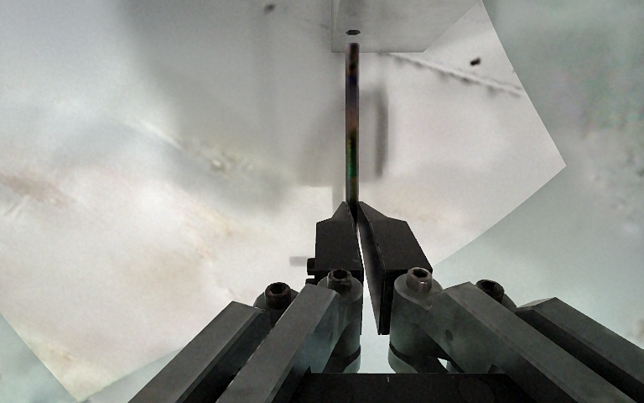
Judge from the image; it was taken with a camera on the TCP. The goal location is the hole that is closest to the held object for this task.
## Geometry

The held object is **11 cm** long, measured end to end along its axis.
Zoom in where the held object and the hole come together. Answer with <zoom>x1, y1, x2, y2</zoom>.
<zoom>290, 0, 410, 120</zoom>
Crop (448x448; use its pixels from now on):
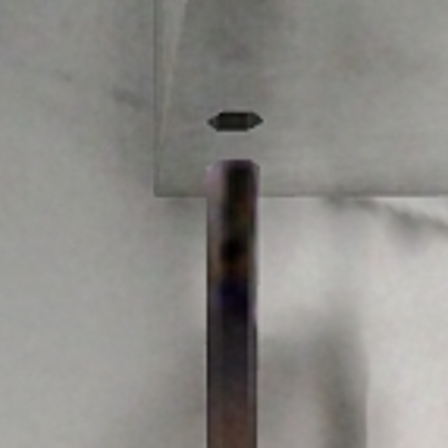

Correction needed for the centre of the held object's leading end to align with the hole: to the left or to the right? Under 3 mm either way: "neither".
neither

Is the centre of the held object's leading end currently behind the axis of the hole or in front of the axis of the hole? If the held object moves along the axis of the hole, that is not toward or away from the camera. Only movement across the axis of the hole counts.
in front

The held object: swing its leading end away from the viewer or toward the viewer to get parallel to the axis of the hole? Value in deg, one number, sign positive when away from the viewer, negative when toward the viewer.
2
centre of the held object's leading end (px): (232, 165)
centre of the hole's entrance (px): (235, 121)
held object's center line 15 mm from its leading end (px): (232, 321)
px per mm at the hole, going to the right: 9.7
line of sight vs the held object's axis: 75°
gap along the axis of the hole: 5.2 mm
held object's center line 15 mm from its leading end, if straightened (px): (231, 320)
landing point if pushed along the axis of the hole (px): (232, 110)
